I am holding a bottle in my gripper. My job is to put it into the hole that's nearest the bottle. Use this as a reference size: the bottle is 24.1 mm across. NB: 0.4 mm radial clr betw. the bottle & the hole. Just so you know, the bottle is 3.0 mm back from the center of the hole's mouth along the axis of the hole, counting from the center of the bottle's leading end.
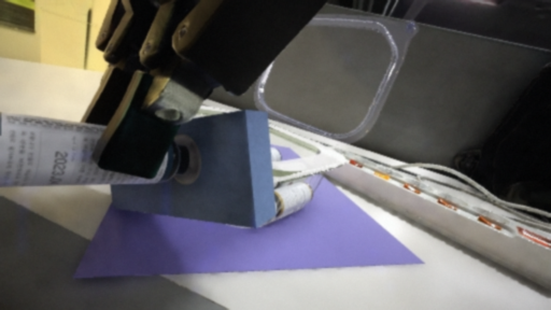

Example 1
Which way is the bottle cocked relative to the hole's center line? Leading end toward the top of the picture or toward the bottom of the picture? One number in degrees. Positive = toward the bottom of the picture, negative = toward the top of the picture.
11

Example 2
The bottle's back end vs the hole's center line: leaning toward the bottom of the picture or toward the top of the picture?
up

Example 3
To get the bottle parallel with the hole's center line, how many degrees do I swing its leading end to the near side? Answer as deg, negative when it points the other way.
-6

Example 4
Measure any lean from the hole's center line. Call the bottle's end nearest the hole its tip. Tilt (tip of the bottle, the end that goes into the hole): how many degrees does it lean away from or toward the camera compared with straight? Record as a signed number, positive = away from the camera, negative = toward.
-6°

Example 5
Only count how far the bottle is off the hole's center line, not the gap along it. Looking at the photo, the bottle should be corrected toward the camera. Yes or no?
No

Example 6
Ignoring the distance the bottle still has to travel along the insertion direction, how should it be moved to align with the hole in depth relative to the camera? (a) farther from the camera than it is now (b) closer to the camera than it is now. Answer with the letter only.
a
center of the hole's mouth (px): (183, 159)
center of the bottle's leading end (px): (180, 159)
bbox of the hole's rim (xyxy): [168, 136, 199, 182]
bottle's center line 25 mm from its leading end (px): (129, 156)
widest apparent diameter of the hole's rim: 46 px
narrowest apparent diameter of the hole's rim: 31 px
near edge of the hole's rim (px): (199, 157)
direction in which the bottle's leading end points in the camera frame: [0.60, 0.07, 0.80]
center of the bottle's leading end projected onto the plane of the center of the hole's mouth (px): (185, 158)
